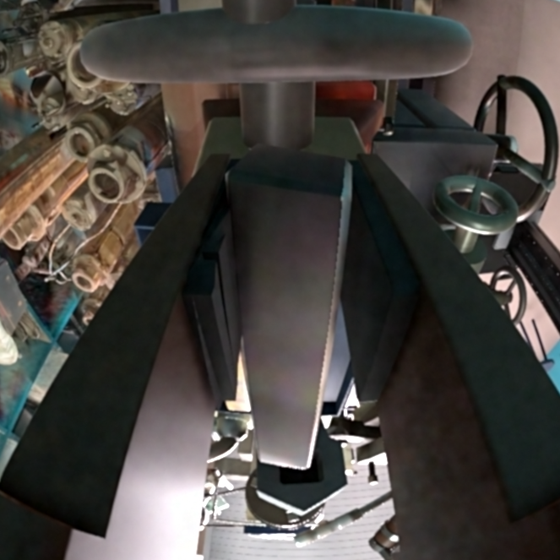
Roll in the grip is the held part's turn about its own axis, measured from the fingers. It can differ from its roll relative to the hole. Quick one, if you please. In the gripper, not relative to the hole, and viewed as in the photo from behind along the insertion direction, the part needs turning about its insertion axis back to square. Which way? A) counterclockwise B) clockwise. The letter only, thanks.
A
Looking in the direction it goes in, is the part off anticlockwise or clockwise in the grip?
clockwise
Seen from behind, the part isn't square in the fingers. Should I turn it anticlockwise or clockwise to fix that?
anticlockwise
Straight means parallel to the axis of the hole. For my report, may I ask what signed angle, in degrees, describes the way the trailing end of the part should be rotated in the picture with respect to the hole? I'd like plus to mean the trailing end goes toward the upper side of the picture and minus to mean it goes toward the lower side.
-7°
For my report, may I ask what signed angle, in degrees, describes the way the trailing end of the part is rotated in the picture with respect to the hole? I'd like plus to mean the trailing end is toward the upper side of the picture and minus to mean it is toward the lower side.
+7°
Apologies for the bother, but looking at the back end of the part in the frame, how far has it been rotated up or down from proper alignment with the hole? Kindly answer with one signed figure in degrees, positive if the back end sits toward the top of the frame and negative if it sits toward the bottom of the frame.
+7°
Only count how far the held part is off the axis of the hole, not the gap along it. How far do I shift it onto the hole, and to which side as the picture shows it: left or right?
6 mm to the right
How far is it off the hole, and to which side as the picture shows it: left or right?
6 mm to the left
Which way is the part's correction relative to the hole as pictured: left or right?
Right
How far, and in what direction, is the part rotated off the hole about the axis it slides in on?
14 degrees clockwise
